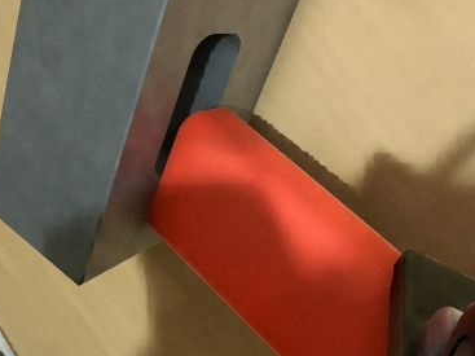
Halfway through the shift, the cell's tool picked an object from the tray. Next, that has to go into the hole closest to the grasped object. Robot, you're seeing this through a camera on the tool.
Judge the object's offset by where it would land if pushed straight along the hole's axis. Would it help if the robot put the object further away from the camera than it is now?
No

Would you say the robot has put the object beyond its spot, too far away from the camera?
Yes

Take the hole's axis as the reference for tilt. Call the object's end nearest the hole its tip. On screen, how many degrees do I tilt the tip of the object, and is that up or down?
6°, down

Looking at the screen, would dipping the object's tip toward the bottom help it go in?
Yes

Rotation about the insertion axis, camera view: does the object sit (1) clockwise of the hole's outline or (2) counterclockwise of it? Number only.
2

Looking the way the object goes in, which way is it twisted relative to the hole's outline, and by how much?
Counterclockwise, 3°

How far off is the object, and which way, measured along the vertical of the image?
16.5 mm toward the bottom

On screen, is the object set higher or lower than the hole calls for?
lower

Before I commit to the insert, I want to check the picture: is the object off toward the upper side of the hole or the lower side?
It's off toward the lower side in the picture.

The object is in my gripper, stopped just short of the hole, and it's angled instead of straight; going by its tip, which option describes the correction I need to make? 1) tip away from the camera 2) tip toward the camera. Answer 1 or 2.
2

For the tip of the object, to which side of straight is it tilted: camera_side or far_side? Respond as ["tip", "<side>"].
["tip", "far_side"]
